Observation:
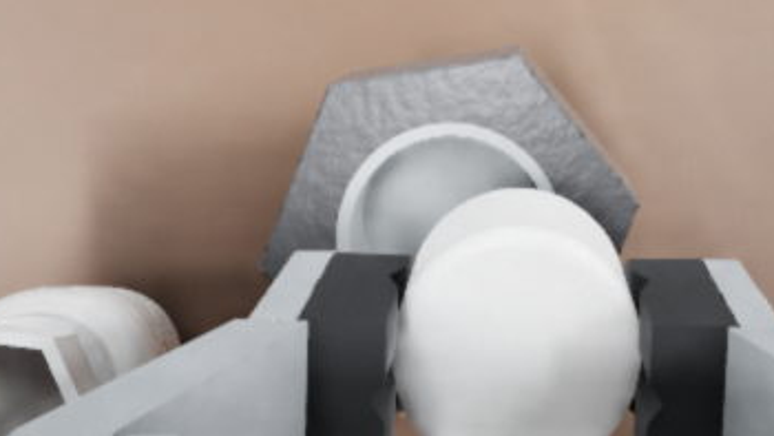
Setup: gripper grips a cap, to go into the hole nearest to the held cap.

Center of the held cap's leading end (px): [517, 293]
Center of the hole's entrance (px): [449, 235]
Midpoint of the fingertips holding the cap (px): [517, 301]
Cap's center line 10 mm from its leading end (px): [517, 336]
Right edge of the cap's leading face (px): [622, 308]
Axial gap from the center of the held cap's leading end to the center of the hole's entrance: 19 mm
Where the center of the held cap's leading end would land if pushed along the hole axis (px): [519, 236]
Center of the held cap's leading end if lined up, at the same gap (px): [433, 292]
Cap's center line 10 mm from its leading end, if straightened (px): [516, 335]

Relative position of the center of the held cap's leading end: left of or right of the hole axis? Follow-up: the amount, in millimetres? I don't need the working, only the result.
11 mm right

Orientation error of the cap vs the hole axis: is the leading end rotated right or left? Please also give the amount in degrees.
1° left
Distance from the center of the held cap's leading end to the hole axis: 12 mm
